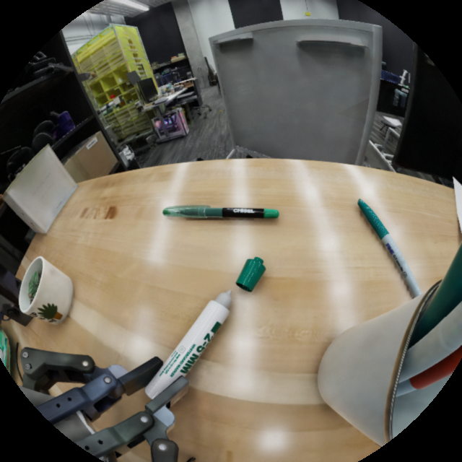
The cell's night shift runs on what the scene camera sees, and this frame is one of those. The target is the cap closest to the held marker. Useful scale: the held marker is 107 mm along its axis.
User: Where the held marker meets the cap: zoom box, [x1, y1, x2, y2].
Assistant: [180, 250, 280, 350]
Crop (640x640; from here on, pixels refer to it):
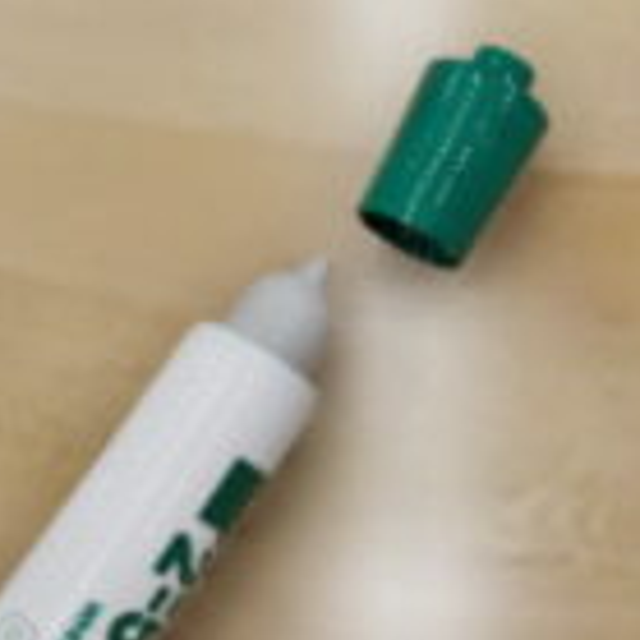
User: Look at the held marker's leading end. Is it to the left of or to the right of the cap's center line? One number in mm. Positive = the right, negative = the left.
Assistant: -8
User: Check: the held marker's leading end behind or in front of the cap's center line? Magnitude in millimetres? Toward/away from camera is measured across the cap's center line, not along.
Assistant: Hard to tell from this view: somewhere between 6 mm in front and 5 mm behind. A closer look or another angle would help.
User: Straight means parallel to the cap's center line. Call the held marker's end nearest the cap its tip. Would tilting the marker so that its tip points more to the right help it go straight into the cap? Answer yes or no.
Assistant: no
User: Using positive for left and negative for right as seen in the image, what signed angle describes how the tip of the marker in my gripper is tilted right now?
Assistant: -1.9°
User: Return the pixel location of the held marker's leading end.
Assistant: (326, 257)
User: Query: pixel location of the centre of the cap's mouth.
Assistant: (407, 240)
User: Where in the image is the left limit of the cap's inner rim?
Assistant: (359, 212)
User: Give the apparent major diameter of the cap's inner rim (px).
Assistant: 110 px
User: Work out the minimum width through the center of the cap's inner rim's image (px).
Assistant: 25 px
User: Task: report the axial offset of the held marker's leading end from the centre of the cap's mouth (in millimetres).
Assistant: 7 mm
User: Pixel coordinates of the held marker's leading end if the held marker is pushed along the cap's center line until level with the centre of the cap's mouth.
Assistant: (353, 213)
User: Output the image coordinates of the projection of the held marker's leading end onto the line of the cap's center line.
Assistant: (380, 286)
